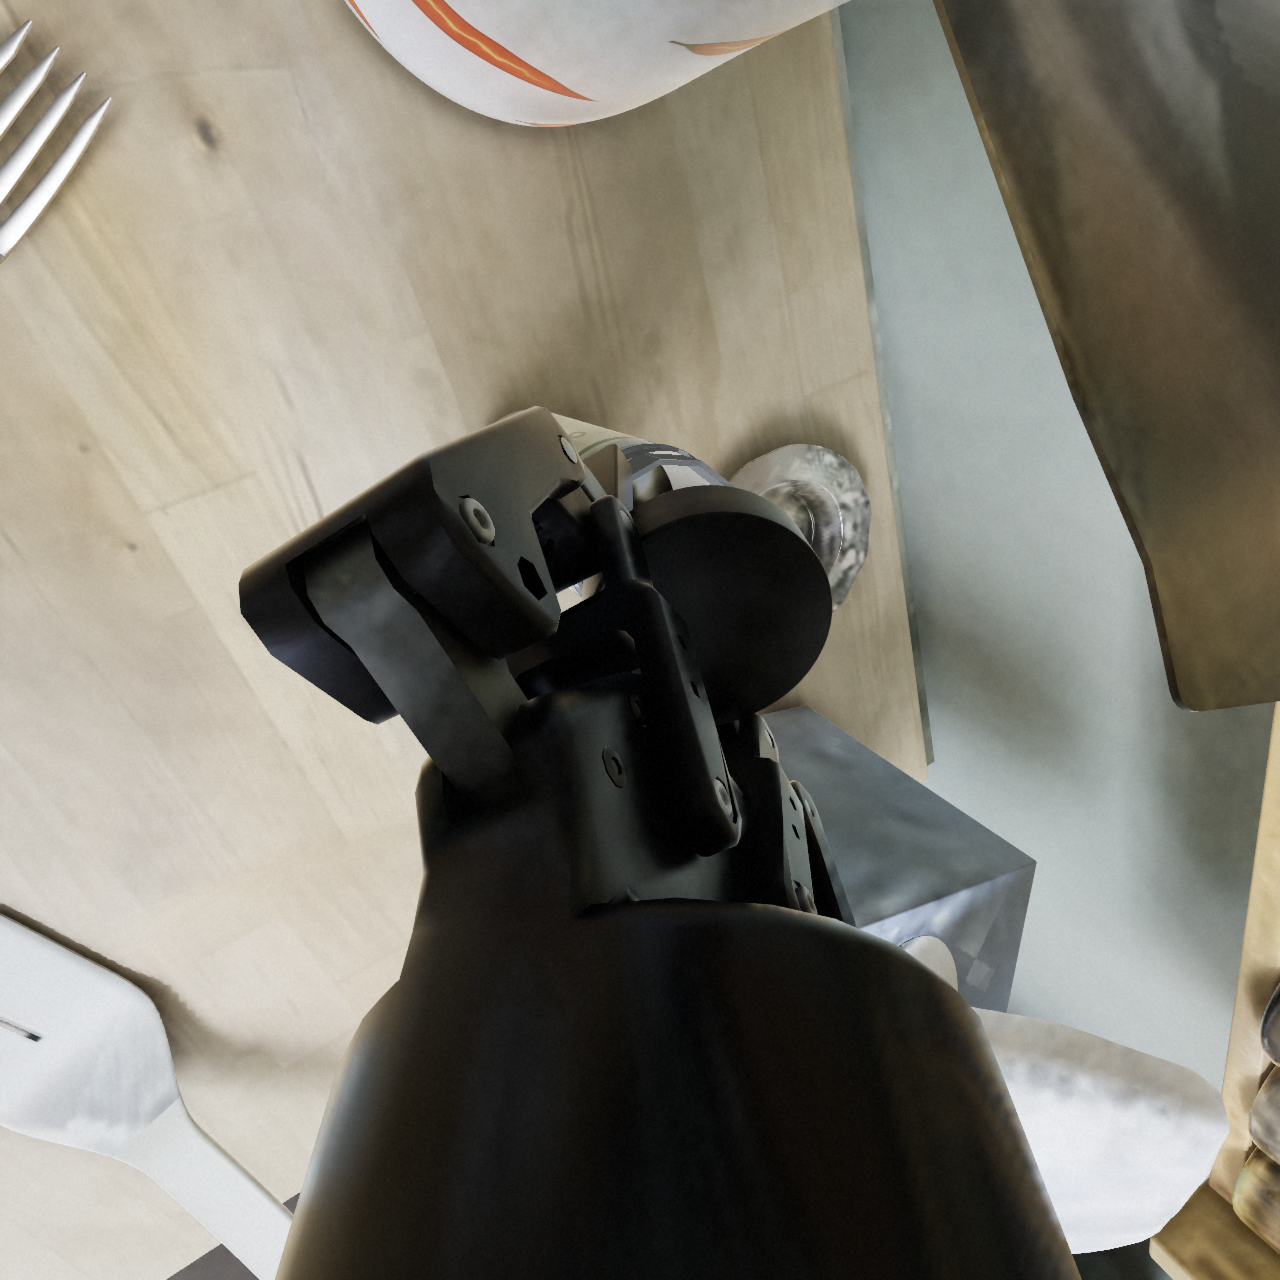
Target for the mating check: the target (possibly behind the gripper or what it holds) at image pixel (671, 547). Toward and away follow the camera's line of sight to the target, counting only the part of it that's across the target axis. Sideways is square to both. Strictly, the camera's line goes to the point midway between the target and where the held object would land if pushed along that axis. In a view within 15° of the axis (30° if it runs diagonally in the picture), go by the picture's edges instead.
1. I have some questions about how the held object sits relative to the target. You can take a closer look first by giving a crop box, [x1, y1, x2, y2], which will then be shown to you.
[480, 300, 980, 800]
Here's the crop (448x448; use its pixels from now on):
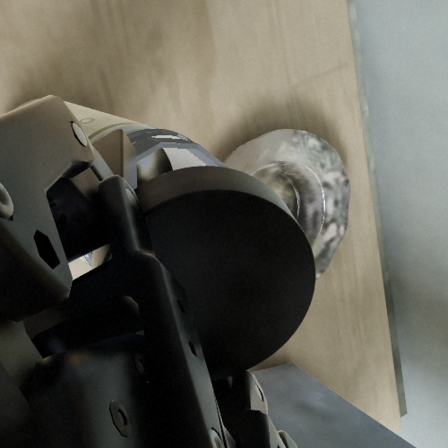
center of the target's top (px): (171, 222)
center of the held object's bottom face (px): (195, 265)
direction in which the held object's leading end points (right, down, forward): [-0.11, -0.54, 0.83]
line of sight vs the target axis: 31.9 deg
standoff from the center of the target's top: 28 mm
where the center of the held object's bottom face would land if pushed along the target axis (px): (144, 234)
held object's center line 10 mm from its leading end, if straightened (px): (217, 277)
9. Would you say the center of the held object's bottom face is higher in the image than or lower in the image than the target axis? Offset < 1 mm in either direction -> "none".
lower
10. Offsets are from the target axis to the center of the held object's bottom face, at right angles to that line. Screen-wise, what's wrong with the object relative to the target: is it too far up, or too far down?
It's too far down on the screen.
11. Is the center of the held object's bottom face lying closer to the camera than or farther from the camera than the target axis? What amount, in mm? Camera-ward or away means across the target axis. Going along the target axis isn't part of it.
closer, 6 mm
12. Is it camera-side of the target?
Yes.
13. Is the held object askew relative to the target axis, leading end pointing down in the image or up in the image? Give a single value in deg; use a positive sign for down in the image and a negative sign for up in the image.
-19.4
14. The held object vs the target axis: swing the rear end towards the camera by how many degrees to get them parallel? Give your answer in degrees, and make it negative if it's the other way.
-11.0
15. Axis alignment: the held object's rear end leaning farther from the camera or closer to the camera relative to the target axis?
closer
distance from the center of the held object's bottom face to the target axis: 9 mm
